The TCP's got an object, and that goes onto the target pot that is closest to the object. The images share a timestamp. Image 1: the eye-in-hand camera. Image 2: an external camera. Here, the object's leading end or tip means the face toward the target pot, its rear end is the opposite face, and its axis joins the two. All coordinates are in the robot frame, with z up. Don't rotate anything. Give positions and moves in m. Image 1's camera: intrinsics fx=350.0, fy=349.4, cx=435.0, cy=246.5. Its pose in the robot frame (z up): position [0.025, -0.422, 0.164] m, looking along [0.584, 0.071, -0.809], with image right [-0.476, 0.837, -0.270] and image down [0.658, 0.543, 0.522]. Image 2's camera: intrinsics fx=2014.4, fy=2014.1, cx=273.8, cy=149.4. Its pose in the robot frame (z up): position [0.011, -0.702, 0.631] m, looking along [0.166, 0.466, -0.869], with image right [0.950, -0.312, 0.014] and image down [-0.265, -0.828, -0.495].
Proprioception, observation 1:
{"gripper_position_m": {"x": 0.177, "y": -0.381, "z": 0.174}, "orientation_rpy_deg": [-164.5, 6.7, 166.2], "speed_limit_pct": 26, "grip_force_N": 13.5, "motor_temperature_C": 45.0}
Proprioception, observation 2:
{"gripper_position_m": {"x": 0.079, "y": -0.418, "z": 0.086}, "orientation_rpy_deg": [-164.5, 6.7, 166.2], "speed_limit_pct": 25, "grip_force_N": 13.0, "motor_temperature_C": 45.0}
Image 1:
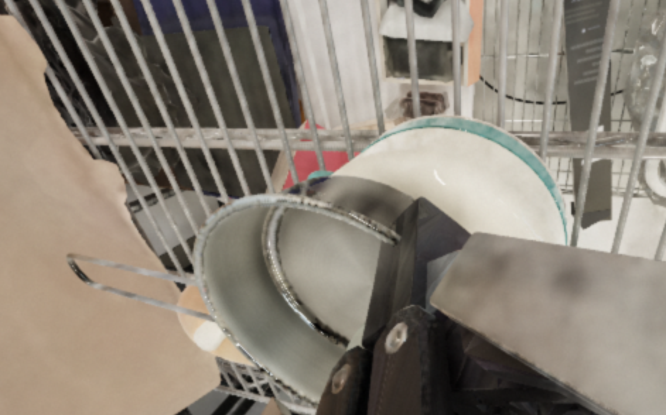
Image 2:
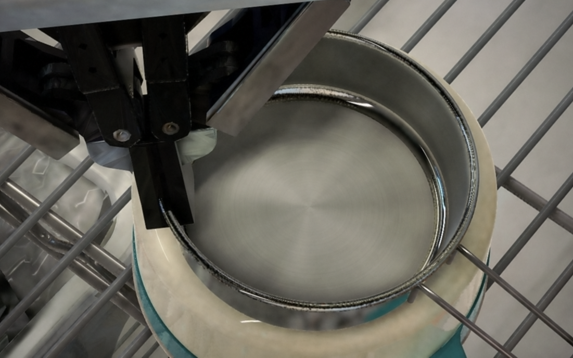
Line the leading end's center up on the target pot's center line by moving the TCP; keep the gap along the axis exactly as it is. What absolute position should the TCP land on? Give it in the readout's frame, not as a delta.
{"x": 0.088, "y": -0.399, "z": 0.086}
